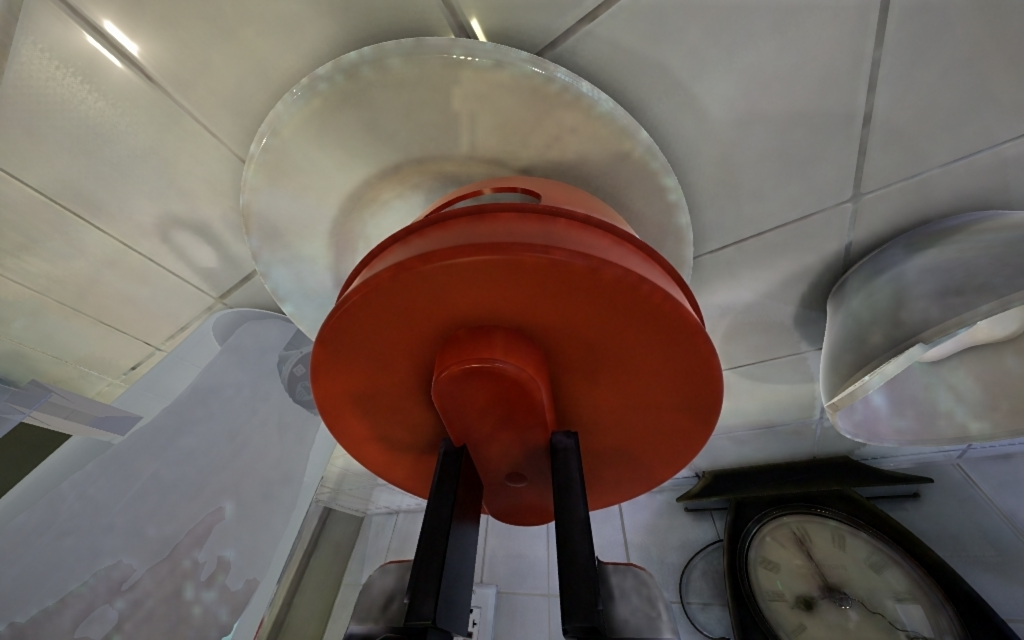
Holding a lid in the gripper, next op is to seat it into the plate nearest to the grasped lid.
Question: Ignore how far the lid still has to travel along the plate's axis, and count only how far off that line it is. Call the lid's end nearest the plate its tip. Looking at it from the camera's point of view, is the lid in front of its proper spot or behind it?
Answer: front
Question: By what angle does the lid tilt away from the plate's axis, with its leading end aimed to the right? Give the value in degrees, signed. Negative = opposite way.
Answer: 1
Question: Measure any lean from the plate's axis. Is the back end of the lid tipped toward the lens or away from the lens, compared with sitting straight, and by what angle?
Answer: Toward the lens, 11°
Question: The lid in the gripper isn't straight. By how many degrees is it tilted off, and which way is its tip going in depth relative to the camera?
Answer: 11°, tip away from the camera
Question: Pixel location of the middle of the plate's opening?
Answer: (471, 309)
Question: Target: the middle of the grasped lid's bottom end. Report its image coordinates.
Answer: (518, 315)
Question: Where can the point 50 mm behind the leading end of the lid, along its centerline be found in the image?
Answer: (512, 402)
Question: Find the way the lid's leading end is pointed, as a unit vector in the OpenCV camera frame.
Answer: [0.05, -0.58, 0.81]
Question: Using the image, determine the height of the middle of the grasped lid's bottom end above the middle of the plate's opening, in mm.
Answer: 13.9 mm
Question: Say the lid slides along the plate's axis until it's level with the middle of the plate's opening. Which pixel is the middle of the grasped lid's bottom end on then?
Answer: (519, 295)
